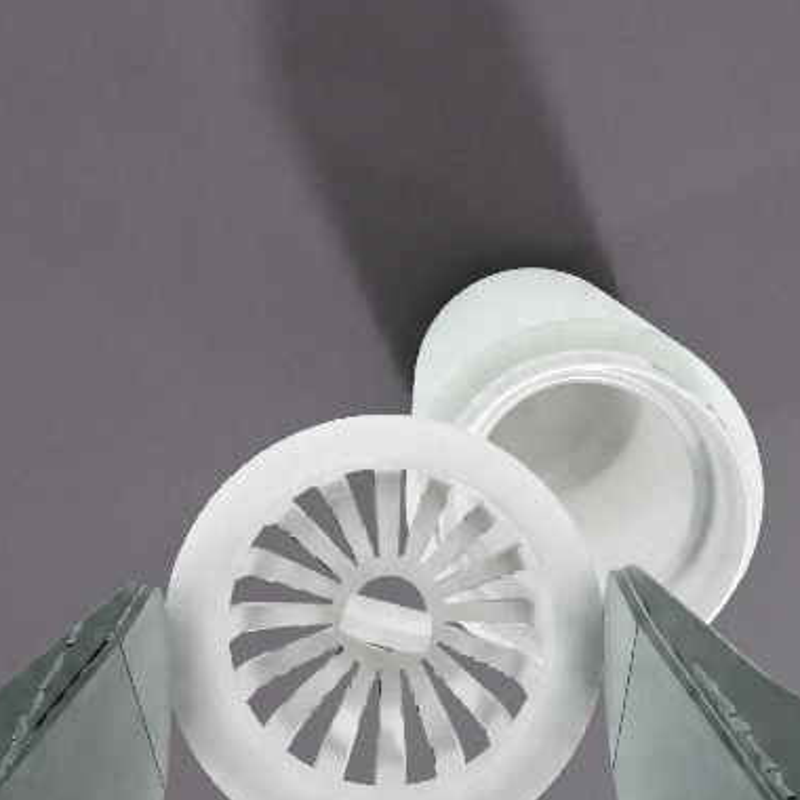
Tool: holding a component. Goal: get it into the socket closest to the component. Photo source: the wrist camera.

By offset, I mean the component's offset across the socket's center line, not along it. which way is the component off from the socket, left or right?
left
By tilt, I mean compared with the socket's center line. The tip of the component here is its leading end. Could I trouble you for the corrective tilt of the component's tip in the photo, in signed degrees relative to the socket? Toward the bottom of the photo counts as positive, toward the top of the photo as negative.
-8°
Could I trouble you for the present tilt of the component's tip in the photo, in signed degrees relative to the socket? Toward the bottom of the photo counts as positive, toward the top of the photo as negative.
+8°
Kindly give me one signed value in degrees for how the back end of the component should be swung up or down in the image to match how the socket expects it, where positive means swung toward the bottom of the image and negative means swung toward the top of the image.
+8°
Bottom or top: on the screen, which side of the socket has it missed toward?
top
